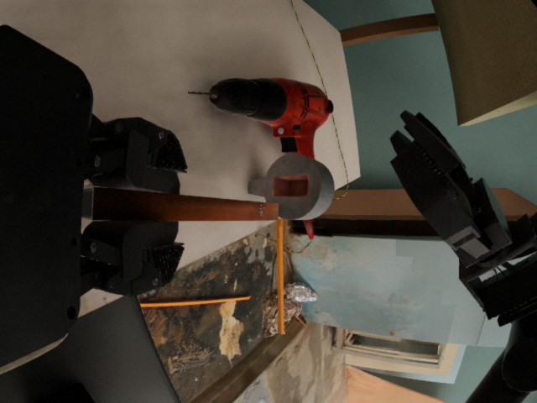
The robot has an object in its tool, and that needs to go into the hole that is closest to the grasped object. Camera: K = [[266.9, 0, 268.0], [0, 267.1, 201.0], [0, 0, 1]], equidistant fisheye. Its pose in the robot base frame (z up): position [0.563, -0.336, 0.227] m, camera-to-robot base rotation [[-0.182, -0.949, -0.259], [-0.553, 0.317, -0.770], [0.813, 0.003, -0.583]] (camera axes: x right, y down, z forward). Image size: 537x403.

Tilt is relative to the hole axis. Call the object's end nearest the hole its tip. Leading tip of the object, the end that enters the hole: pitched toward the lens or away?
Away
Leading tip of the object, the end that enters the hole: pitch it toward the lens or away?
Toward the lens
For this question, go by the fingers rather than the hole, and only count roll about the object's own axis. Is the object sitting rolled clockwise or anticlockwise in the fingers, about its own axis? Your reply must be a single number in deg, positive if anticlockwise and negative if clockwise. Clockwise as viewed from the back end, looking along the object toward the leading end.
0.4
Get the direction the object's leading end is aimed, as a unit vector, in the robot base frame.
[-0.37, -0.93, -0.05]
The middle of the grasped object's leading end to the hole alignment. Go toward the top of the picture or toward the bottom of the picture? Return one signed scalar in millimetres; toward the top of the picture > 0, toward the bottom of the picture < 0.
32.1
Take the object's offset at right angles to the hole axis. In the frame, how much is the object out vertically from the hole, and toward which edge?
32.1 mm, toward the bottom edge
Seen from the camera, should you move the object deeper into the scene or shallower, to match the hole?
Shallower
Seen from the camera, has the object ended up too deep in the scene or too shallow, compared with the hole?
Too deep
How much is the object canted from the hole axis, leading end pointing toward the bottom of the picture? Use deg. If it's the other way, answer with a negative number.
0.5
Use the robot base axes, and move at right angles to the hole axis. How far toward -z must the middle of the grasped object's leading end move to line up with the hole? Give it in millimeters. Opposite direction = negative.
-18.8
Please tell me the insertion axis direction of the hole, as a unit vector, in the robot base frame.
[-0.36, -0.93, 0.00]
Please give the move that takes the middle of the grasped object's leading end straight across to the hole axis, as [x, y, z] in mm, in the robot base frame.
[28.5, -11.1, 18.8]
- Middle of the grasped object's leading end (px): (263, 211)
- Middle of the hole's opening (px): (290, 186)
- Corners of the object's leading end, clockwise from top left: (249, 203), (278, 203), (278, 220), (248, 219)
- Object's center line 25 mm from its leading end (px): (249, 211)
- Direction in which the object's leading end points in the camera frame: [0.54, 0.05, 0.84]
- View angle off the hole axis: 31.5°
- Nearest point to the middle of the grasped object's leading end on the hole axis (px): (277, 183)
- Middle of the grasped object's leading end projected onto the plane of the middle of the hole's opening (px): (276, 212)
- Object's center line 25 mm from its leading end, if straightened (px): (248, 211)
